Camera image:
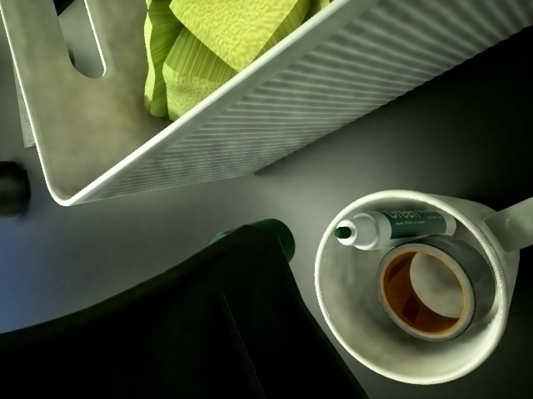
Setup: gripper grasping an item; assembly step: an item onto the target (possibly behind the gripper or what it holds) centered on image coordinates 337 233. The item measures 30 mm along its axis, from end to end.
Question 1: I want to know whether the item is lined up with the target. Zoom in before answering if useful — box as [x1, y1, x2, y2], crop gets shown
[230, 180, 350, 300]
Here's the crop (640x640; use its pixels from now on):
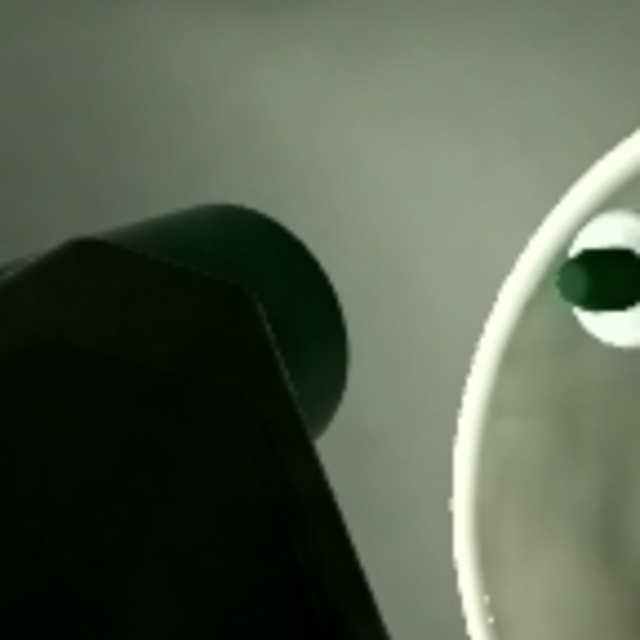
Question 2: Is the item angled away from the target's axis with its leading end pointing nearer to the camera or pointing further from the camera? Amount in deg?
further, 1 deg
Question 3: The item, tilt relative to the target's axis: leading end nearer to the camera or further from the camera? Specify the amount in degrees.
further, 1 deg
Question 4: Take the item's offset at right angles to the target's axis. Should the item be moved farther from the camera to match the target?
Yes
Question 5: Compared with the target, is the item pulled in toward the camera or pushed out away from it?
Pulled in
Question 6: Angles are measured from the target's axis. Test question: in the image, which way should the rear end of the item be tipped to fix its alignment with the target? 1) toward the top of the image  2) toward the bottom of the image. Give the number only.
1
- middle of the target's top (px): (572,283)
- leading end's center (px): (240,331)
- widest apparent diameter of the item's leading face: 270 px
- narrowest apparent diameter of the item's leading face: 208 px
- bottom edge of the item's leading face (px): (282,459)
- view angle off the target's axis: 30 deg
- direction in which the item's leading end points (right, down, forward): [0.58, -0.19, 0.79]
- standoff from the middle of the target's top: 42.7 mm
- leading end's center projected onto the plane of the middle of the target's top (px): (572,253)
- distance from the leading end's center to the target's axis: 2.4 mm
